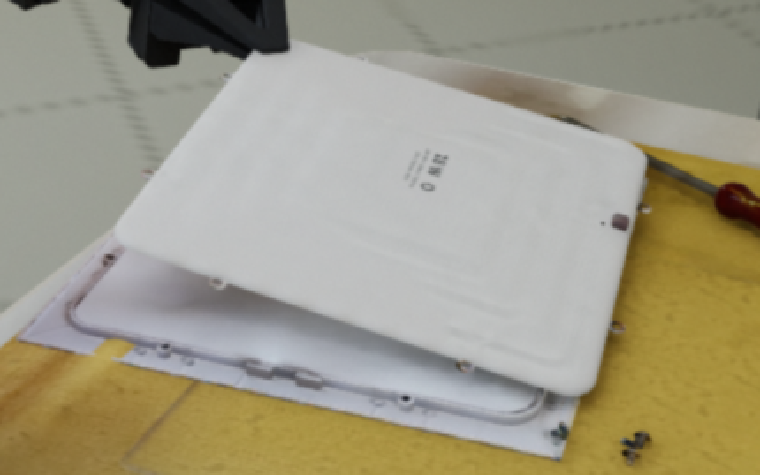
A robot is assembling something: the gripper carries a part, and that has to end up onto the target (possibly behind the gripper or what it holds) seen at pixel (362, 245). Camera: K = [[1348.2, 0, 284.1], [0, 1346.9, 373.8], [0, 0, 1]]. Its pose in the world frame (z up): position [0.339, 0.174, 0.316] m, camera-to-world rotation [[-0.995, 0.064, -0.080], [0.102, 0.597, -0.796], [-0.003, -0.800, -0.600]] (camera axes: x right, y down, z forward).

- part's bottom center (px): (405, 193)
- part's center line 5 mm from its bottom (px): (407, 183)
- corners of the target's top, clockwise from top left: (228, 113), (634, 177), (553, 434), (41, 325)
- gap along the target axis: 21.1 mm
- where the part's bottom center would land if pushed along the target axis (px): (402, 235)
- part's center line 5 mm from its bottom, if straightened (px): (405, 183)
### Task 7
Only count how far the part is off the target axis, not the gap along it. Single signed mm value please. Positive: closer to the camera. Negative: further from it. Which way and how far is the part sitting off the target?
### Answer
-9.7
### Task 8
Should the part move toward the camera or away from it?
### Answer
toward
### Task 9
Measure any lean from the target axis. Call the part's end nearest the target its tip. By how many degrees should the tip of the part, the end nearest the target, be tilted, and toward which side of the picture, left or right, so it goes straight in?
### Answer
9° to the right
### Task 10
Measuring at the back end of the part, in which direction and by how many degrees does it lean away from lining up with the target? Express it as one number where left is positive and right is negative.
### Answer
-9°
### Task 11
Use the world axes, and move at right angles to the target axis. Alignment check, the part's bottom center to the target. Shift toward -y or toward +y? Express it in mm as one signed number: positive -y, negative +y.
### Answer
-6.4
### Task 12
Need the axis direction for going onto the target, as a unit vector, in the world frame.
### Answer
[0.00, 0.00, -1.00]
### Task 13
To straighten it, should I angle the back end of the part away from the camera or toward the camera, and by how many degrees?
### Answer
Away from the camera, 5 degrees
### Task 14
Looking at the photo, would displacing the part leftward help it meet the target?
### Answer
Yes
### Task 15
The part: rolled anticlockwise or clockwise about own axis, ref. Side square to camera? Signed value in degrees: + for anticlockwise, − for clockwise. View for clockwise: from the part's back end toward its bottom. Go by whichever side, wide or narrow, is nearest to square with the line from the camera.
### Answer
-7
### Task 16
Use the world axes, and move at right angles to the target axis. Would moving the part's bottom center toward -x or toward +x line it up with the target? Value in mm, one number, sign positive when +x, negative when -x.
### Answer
18.7
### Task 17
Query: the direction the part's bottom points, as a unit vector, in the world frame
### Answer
[0.14, -0.11, -0.98]
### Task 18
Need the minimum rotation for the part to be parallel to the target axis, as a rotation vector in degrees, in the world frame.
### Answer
[6, 8, 0]
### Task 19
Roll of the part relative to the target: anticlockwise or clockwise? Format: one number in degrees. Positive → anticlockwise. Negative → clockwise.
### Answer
1
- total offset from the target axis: 19.8 mm
